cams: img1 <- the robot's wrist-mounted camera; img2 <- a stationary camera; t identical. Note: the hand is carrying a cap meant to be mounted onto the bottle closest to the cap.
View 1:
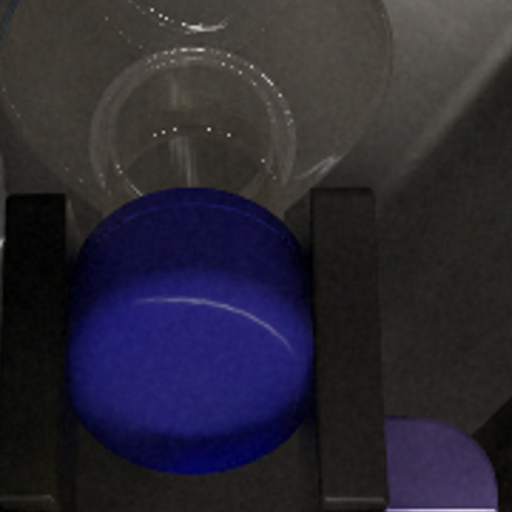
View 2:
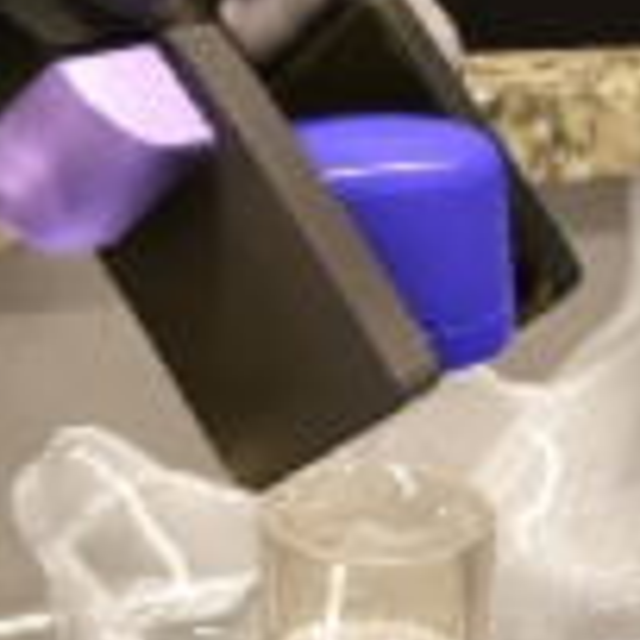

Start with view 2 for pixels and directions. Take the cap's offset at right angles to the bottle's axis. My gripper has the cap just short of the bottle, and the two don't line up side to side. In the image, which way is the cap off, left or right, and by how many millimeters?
Left, 1.7 mm

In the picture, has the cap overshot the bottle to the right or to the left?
It has overshot to the left.

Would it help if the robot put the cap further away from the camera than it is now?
No

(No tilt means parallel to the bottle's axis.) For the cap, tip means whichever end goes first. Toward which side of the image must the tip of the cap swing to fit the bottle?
Left
